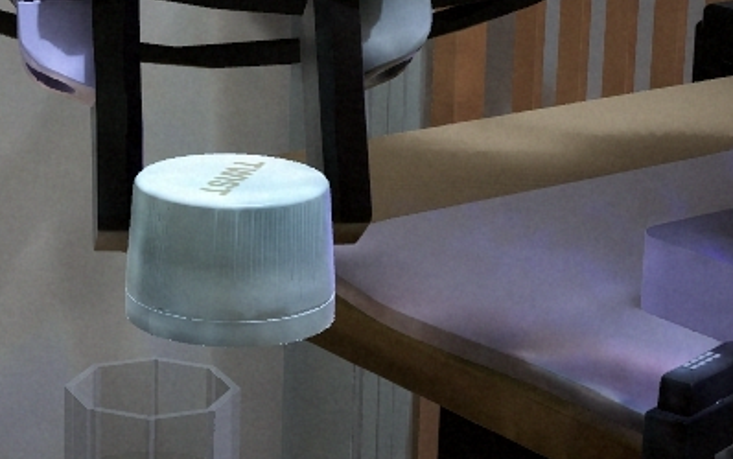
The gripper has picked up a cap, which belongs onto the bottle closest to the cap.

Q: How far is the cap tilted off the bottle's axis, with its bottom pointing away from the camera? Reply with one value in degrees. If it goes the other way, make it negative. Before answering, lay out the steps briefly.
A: If it were straight, the cap would be seen about 71° from end-on
It's seen about 71° from end-on
Its tail end leans 71 - 71 = 0°
Answer: 0

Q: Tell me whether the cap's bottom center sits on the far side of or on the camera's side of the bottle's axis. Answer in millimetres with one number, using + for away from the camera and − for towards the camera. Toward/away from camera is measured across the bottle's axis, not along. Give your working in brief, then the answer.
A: Bottom at (229, 312), bottle at (153, 387)
Gap along the axis ≈ 9.9 mm
Pushed straight on, it lands at (228, 373)
Its miss has a component of 15.0 px away from the camera
Scale that way ≈ 2.31 px/mm
Offset = 15.0 / 2.31 = 6.5 mm
Answer: 6.5
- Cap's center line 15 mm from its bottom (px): (232, 219)
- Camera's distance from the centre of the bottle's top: 38.0 cm
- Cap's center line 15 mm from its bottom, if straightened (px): (231, 219)
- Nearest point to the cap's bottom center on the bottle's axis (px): (153, 325)
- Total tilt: 0 degrees
